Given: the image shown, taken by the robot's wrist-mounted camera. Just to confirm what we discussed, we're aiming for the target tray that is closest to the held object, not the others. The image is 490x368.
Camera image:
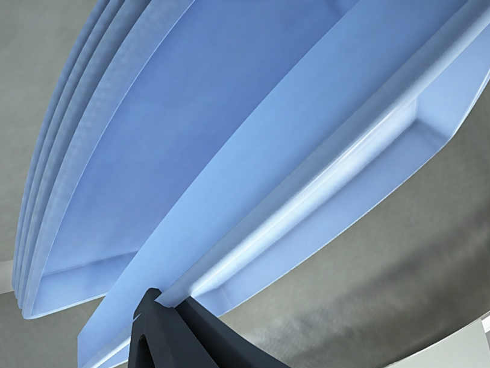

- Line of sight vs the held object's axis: 75.4°
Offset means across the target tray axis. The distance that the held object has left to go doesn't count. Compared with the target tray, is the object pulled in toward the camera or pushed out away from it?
Pushed out
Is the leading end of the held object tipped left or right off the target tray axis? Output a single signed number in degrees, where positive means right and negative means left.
-2.7
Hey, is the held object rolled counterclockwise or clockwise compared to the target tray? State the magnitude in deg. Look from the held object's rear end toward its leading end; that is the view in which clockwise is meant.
Clockwise, 0.6°
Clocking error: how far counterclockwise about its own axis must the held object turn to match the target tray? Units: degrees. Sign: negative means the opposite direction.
0.6
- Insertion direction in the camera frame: [-0.48, -0.85, 0.21]
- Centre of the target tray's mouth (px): [211, 206]
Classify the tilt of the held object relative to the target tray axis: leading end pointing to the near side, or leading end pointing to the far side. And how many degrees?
Far side, 5.4°
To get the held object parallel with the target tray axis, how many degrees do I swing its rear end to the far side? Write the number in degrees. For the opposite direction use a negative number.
5.4
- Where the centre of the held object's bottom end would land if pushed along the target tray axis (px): [238, 194]
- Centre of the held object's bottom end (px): [255, 223]
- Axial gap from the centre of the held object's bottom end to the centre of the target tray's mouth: 22 mm
